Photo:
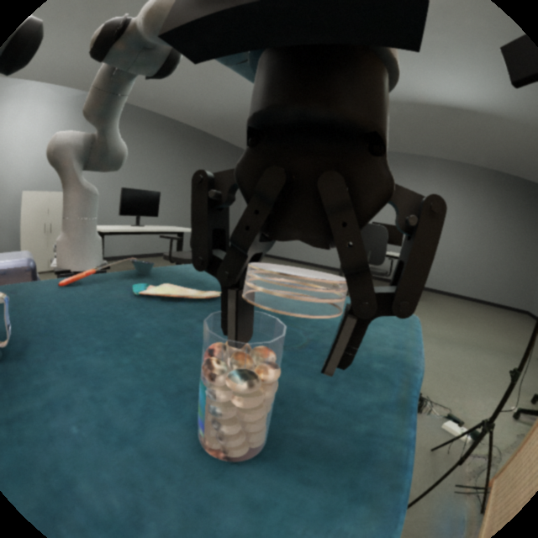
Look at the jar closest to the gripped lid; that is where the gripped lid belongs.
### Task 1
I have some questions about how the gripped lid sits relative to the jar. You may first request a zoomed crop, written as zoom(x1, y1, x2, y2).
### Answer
zoom(220, 220, 480, 480)
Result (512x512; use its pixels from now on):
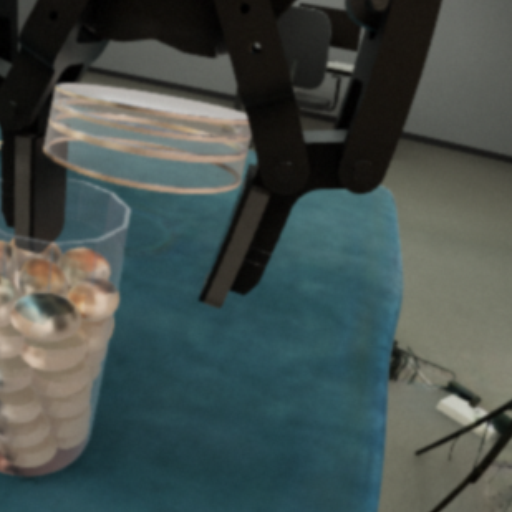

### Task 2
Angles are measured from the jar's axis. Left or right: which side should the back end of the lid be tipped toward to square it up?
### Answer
Left

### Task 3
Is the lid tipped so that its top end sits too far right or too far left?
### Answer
right

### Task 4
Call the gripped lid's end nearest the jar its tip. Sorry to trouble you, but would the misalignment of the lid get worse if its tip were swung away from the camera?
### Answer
No

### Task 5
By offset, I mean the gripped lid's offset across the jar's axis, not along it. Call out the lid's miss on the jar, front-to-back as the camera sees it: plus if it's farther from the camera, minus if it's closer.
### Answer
-4 mm

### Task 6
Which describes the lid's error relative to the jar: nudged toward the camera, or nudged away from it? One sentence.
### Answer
It's nudged toward the camera.

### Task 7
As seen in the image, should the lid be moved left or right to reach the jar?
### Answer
Left
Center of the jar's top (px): [49, 204]
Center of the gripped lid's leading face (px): [142, 163]
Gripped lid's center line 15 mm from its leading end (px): [151, 109]
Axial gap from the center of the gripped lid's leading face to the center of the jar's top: 18 mm
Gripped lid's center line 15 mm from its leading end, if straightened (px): [150, 110]
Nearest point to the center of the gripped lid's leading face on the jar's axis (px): [55, 147]
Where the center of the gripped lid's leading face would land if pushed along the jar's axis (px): [133, 221]
